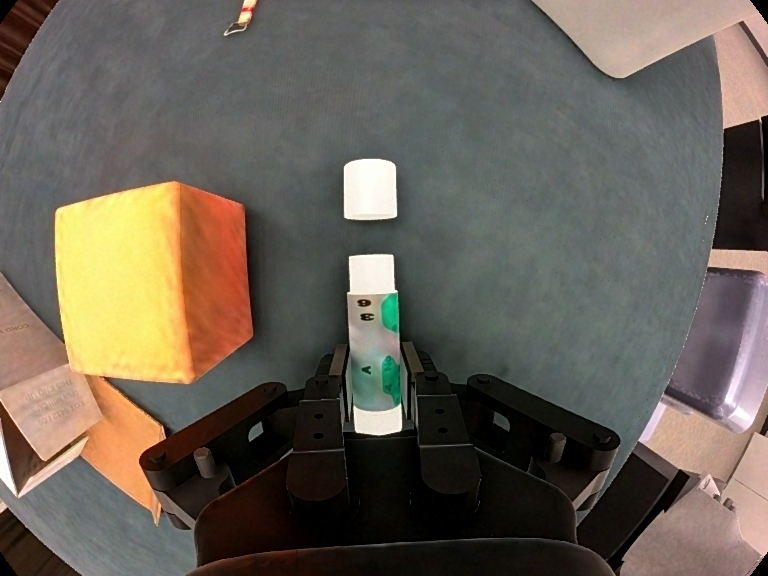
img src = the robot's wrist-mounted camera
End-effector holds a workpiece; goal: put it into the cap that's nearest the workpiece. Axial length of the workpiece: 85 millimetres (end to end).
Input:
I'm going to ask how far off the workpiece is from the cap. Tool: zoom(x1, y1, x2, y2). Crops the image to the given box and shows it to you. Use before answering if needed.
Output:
zoom(220, 190, 450, 420)
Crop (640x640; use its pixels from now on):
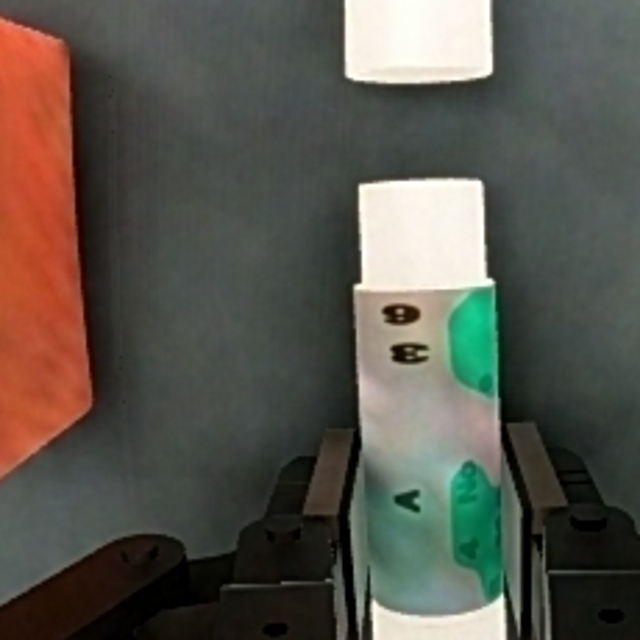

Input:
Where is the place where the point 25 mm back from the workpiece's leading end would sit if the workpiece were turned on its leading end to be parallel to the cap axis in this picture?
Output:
(424, 334)

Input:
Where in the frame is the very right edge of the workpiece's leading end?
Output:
(482, 181)

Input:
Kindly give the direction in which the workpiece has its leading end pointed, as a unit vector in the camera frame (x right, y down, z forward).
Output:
[-0.04, -1.00, -0.04]

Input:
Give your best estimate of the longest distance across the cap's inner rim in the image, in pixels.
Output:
126

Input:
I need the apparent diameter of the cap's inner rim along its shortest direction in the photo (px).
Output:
15

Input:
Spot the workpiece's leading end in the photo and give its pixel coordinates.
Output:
(420, 183)

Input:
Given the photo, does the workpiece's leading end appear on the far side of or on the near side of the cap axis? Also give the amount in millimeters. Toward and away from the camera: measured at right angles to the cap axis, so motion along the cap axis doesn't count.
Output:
Hard to tell from this view: somewhere between 6.0 mm to the near side and 10.0 mm to the far side. A closer look or another angle would help.

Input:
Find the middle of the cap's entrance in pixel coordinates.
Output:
(419, 74)

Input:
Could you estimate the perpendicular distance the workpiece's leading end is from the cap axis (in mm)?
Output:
2.5
